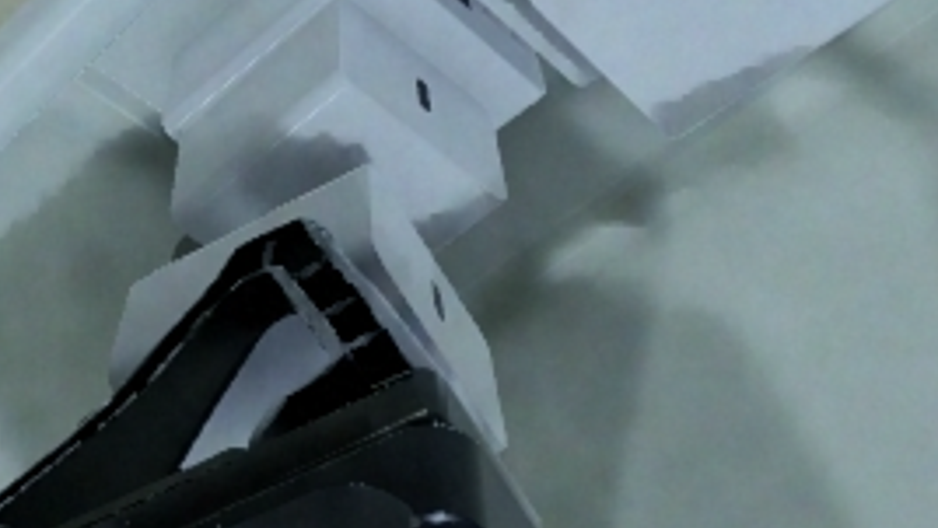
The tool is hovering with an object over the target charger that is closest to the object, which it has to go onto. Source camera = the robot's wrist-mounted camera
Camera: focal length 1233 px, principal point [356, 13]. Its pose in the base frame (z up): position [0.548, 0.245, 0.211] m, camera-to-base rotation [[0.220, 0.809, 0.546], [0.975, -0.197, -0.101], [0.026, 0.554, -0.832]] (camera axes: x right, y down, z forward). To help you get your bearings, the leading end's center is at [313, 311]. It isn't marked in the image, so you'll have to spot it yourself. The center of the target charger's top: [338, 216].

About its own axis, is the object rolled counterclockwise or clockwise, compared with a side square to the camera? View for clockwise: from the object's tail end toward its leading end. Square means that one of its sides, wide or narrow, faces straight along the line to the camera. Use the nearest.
Counterclockwise
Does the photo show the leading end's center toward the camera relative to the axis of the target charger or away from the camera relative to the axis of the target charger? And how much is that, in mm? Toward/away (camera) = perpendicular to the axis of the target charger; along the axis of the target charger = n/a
Away, 1.5 mm
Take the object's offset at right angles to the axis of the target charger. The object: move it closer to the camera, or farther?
Closer
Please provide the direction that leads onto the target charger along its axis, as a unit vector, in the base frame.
[0.00, 0.00, -1.00]
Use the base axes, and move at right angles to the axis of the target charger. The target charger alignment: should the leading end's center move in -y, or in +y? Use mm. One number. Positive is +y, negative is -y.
4.4
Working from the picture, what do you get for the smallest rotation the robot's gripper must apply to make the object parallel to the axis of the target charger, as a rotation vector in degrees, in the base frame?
[2, 13, 0]
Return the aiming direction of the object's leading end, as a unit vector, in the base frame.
[0.22, -0.04, -0.97]
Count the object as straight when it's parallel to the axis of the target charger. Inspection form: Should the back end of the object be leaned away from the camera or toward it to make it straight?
The back end should be leaned 13° away from the camera.
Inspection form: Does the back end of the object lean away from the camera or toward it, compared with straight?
The back end leans 13° toward the camera.
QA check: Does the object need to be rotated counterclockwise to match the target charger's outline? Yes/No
Yes
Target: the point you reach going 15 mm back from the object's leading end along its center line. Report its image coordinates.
[311, 371]
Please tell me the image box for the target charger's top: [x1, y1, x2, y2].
[169, 80, 507, 332]
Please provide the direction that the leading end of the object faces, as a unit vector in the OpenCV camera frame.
[-0.02, -0.35, 0.94]
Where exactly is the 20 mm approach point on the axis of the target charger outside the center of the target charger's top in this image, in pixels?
[339, 304]
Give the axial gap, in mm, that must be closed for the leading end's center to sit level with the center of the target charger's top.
19.9 mm
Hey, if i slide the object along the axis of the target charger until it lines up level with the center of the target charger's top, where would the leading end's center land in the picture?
[313, 223]
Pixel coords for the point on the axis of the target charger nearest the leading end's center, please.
[339, 304]
